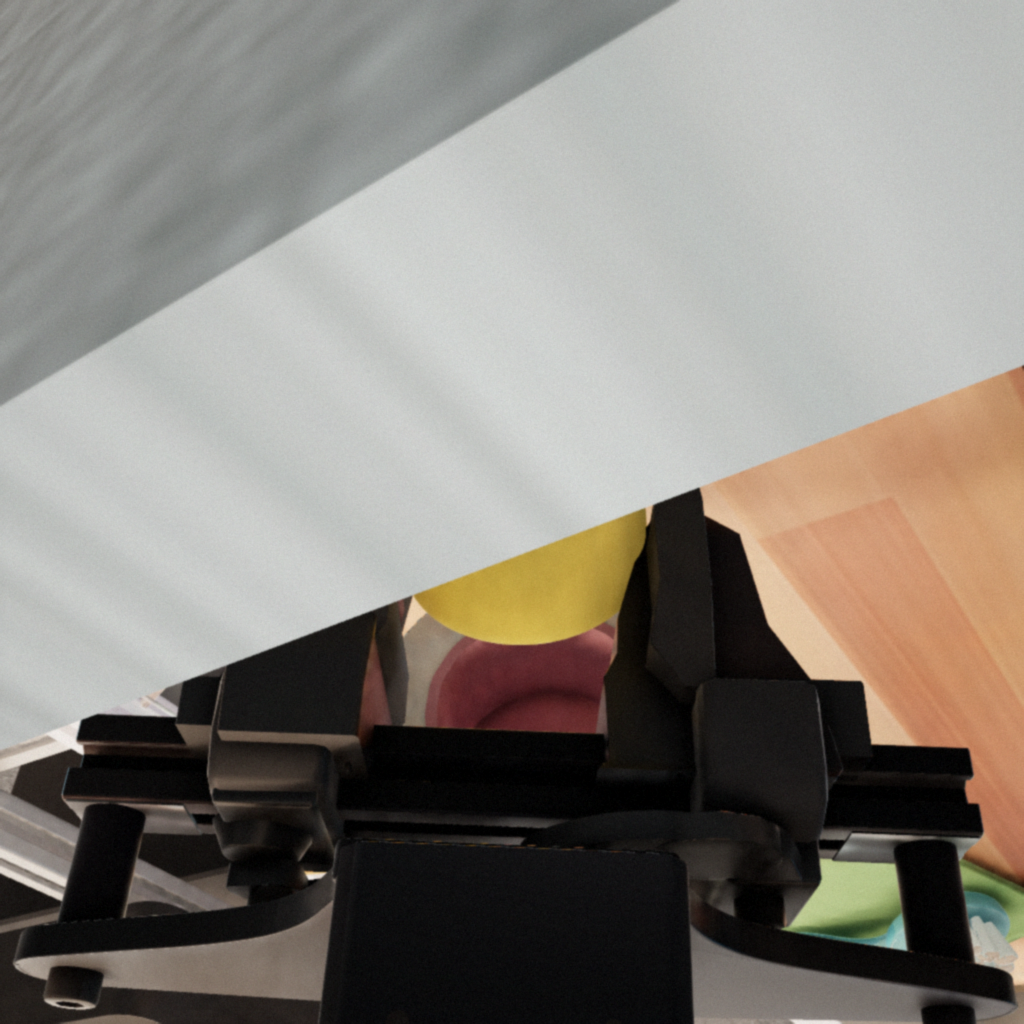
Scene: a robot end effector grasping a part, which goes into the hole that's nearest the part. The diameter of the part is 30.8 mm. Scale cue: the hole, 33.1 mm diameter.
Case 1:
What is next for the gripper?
Tilt the part's tail end 10 degrees nearer to the camera, pivoting on its leading end. Move the part 3.8 mm further from the camera. Then push it straight in.
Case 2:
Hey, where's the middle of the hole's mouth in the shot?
(542, 705)
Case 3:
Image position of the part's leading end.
(526, 566)
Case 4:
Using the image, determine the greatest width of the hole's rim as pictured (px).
213
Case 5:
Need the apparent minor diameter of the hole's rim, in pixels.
185
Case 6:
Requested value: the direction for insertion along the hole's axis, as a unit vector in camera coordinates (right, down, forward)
[0.07, 0.63, 0.77]
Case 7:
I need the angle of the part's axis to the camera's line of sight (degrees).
47
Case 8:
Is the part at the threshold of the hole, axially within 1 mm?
No
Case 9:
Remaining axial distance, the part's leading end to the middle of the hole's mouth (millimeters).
41.8 mm
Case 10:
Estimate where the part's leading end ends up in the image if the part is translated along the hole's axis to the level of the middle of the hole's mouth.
(542, 727)
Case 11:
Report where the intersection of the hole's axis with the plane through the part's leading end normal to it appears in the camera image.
(526, 542)
